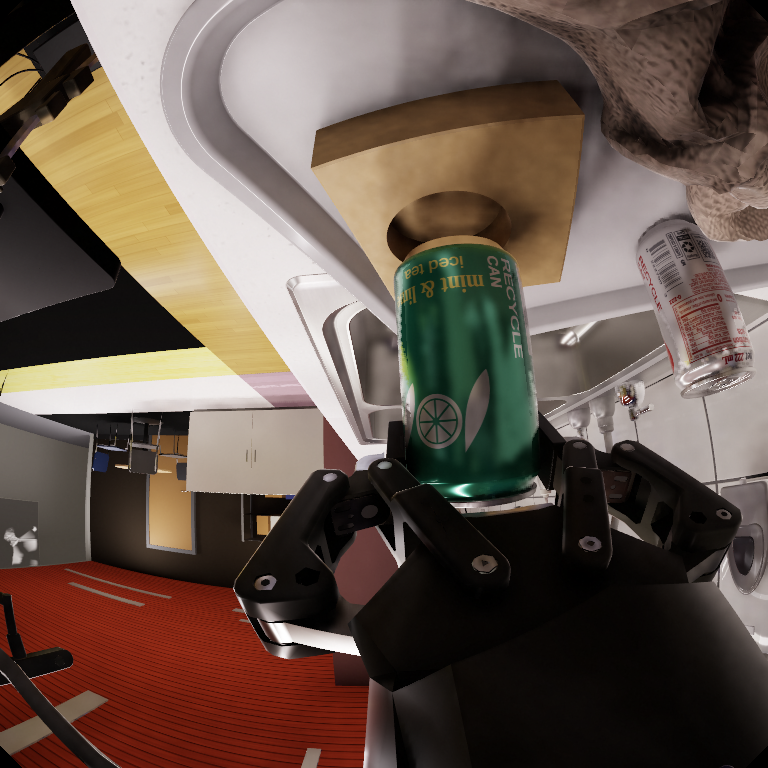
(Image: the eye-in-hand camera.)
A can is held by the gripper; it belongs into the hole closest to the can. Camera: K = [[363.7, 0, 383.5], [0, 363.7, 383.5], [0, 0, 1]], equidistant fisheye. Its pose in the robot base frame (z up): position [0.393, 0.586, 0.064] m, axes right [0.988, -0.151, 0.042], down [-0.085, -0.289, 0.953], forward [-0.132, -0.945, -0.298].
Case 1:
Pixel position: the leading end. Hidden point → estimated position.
x=454, y=258
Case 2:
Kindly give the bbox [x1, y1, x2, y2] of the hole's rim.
[386, 190, 511, 271]
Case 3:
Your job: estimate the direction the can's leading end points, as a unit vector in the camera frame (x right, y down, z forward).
[-0.06, -0.99, 0.11]
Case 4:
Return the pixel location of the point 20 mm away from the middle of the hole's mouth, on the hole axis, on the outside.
x=455, y=270
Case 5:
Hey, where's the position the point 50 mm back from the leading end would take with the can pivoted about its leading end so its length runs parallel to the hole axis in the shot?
x=469, y=359
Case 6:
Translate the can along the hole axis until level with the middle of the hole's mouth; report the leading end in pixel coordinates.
x=450, y=239
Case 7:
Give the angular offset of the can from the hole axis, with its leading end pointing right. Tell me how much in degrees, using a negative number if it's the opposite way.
1.9
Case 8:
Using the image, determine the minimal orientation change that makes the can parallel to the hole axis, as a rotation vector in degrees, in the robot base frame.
[-11, 1, 0]
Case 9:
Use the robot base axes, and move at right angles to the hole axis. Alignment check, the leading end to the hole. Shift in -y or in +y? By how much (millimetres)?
+y, 2.8 mm
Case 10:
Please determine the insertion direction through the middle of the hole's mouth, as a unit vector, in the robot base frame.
[0.00, 0.00, -1.00]
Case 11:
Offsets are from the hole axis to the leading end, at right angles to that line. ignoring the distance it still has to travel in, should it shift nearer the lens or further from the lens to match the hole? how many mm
nearer the lens, 2.9 mm
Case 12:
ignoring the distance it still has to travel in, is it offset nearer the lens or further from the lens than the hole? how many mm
further from the lens, 2.9 mm
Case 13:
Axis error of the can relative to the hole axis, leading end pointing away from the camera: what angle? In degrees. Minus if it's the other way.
-10.8
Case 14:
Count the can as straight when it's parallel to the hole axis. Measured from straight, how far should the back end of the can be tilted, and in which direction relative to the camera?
10.8°, toward the camera
